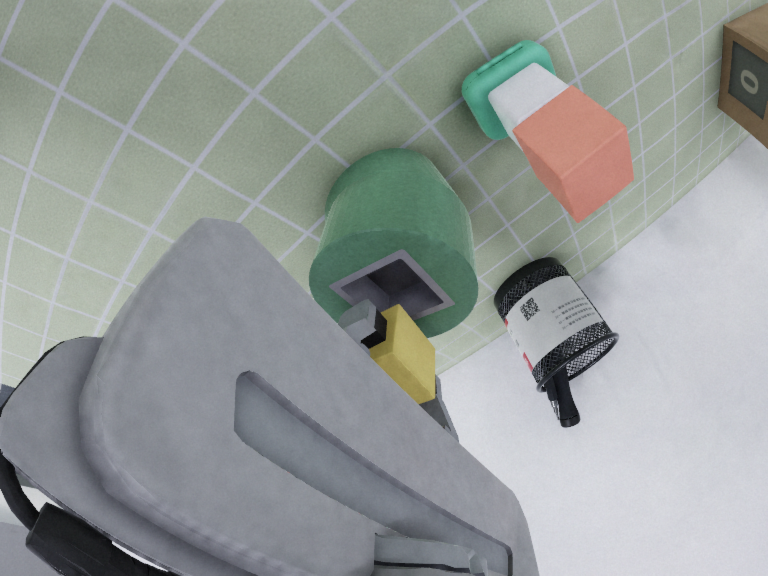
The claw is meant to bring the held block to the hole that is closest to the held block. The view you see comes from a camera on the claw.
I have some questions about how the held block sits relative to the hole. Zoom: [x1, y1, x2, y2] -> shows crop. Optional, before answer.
[290, 210, 510, 430]
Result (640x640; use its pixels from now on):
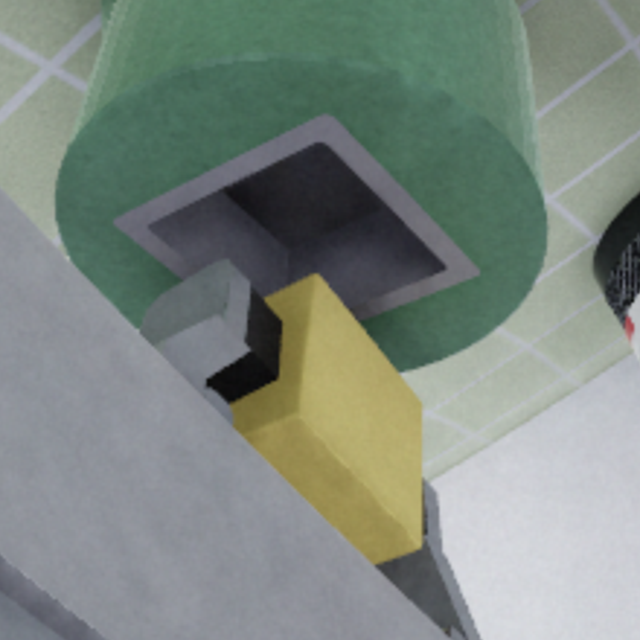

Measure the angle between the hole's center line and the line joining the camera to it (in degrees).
50°

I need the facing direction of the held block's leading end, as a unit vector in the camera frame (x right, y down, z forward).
[0.13, -0.56, 0.82]

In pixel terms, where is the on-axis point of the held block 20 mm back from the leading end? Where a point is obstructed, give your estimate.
(275, 459)

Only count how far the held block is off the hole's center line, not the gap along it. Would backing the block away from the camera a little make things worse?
Yes

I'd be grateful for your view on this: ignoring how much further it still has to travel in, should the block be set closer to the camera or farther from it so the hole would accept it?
closer

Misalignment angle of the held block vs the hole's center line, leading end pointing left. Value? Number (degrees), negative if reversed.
-3

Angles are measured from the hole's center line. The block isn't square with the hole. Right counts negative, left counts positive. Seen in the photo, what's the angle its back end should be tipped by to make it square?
-3°

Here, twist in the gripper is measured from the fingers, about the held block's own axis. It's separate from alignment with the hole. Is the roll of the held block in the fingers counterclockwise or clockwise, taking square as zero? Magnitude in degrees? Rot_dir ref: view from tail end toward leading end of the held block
Clockwise, 1°

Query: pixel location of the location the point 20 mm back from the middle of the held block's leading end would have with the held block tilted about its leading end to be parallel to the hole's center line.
(278, 477)

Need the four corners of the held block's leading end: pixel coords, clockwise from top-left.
(153, 348), (317, 268), (425, 402), (265, 467)

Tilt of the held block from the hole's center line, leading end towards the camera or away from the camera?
Away

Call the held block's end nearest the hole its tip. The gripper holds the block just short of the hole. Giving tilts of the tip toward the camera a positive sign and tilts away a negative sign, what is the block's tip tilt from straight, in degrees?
-14°

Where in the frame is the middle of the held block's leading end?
(289, 376)

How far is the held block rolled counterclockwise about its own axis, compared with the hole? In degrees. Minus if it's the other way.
-1

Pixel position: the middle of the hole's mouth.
(298, 248)
